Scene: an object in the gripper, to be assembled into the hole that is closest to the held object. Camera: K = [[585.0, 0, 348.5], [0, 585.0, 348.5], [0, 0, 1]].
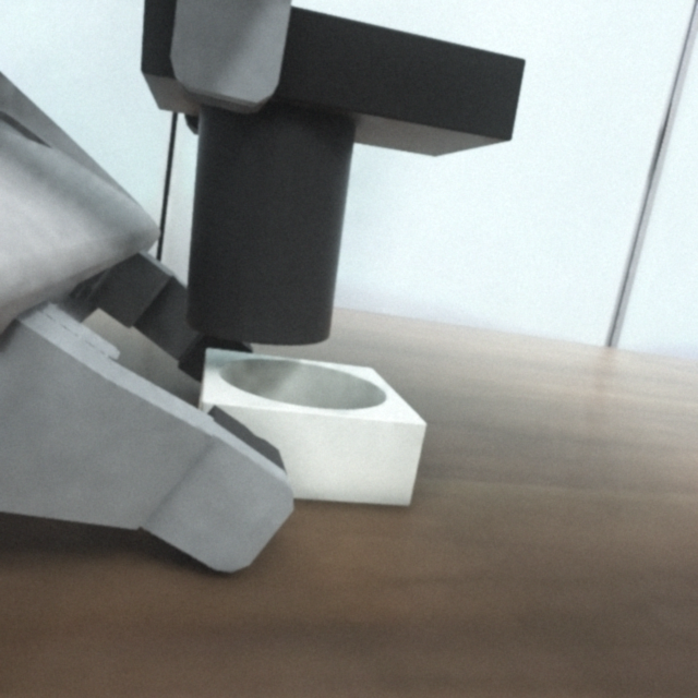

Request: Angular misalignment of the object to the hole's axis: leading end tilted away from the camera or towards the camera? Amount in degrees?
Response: 0.8° away

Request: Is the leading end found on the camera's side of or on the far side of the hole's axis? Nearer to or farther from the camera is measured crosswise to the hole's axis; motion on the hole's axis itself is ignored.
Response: far side

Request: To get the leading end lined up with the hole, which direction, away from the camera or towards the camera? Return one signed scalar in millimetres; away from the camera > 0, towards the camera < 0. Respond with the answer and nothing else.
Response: -7.7

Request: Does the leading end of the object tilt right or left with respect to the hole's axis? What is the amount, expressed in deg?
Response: 2.7° right

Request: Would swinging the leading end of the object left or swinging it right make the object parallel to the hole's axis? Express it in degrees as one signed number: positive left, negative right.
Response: 2.7

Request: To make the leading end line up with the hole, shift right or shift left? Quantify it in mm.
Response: 13.1 mm right

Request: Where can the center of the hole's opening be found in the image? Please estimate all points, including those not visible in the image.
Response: [304, 381]

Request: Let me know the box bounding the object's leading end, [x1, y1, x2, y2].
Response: [184, 315, 329, 346]

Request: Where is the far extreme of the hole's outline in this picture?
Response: [303, 362]

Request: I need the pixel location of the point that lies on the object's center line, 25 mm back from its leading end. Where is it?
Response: [268, 228]

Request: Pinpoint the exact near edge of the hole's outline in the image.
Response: [304, 406]

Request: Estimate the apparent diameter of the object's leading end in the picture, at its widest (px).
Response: 145

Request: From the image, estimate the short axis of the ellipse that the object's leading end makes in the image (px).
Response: 28

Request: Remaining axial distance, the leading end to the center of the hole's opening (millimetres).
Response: 9.6 mm

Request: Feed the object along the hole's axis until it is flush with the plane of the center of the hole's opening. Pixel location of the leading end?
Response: [252, 365]

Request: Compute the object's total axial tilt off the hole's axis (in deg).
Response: 2.8
